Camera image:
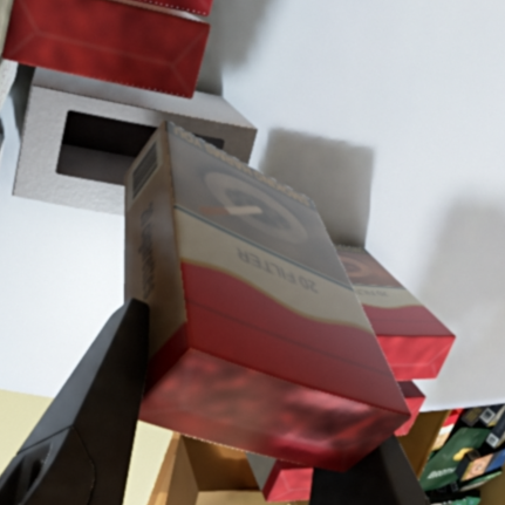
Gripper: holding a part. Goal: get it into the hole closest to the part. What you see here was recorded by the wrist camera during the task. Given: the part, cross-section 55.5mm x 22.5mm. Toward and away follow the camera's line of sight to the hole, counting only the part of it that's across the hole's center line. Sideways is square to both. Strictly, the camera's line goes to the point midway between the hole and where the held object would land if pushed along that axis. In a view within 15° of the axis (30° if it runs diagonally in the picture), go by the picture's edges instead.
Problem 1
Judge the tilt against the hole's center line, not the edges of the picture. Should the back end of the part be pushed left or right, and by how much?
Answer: Right, 10°
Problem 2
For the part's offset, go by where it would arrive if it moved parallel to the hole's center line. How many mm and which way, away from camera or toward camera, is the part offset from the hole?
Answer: 9.2 mm away from the camera.
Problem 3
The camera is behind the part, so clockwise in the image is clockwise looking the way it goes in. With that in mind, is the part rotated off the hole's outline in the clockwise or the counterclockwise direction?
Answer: It's rotated off in the clockwise direction.
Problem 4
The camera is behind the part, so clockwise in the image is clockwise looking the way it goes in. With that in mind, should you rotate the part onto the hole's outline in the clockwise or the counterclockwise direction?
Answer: Rotate it in the counterclockwise direction.
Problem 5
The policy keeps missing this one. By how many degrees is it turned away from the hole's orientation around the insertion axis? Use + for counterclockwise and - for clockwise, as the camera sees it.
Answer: -18°
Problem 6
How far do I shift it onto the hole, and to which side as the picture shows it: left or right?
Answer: 18.4 mm to the left
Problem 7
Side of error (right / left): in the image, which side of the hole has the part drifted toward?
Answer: Right
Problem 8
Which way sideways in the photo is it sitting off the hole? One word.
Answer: right
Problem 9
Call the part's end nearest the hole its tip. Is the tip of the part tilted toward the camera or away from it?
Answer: toward
